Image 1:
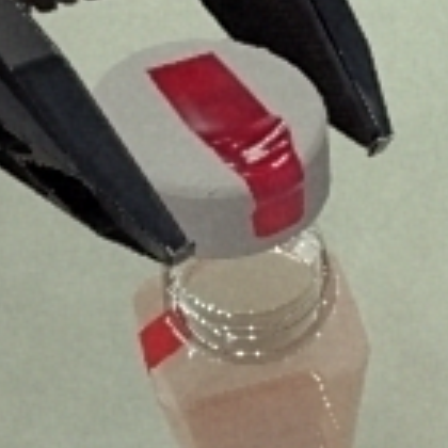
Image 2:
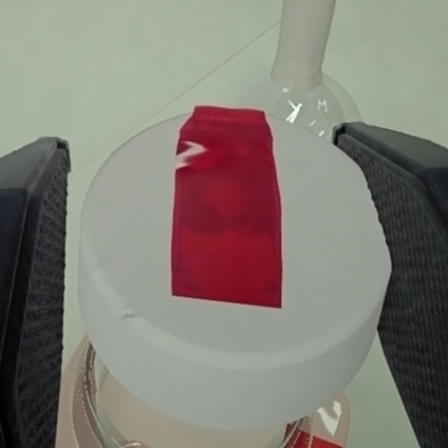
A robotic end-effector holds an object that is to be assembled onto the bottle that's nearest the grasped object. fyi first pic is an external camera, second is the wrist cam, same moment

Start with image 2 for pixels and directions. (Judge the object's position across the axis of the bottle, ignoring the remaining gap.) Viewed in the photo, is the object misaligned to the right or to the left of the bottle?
Right

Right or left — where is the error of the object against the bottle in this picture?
Right

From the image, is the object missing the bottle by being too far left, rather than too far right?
No
